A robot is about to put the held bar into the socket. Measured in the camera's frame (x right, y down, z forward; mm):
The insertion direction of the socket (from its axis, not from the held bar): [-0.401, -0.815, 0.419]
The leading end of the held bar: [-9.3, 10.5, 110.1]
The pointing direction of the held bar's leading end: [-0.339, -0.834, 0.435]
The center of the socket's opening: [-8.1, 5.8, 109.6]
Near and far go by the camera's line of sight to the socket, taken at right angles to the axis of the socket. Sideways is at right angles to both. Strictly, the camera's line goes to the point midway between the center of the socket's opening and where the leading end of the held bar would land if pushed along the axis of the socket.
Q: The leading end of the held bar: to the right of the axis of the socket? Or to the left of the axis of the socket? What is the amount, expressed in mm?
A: 2.9 mm left

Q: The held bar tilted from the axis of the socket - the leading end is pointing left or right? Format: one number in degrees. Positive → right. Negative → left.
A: 3.8

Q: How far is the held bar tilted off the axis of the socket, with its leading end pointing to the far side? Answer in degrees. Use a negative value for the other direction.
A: 0.6

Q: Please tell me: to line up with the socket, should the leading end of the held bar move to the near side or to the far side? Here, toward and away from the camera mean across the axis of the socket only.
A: Near side
